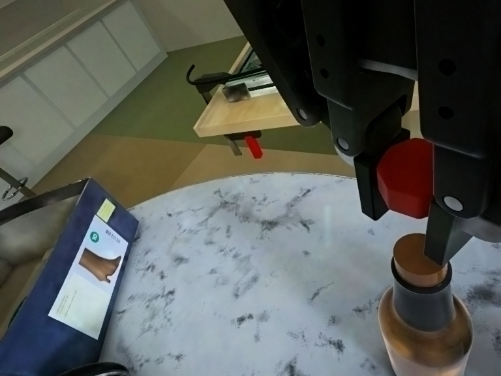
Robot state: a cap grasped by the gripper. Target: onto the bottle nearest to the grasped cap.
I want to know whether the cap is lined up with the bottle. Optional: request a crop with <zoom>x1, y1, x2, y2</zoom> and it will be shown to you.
<zoom>280, 120, 460, 300</zoom>
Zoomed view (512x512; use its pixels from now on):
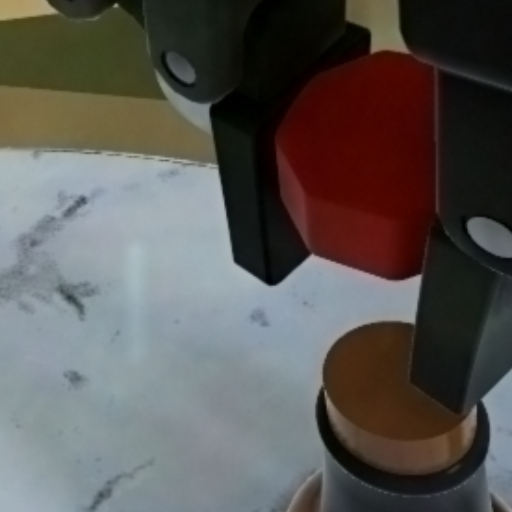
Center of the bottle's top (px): (396, 377)
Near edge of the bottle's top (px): (399, 440)
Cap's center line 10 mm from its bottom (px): (389, 145)
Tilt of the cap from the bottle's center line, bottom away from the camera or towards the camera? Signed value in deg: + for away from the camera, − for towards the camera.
8
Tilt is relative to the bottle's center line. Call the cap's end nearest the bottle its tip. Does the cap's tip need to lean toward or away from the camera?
It needs to lean toward the camera.
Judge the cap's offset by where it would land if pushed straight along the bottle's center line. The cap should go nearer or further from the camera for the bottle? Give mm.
Nearer, 4.3 mm.
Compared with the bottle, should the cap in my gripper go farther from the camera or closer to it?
It should go closer to the camera.
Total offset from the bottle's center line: 4.3 mm
